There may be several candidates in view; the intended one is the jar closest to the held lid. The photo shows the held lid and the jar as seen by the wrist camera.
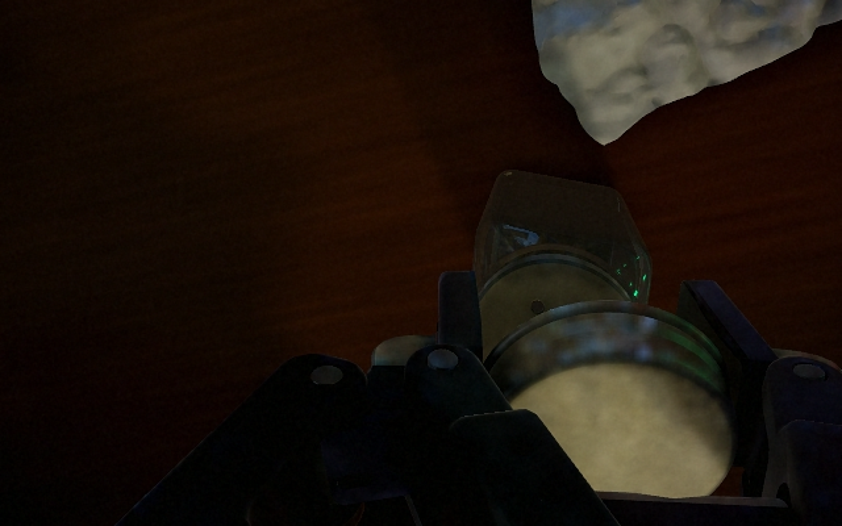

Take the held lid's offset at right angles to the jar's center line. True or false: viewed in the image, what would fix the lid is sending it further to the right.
False

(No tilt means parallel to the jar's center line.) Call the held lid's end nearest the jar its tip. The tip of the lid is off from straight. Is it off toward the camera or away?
toward

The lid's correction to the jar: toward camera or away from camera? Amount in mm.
Away from camera, 3 mm.

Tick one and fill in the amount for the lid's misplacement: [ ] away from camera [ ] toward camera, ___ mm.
Toward camera, 3 mm

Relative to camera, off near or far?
Near
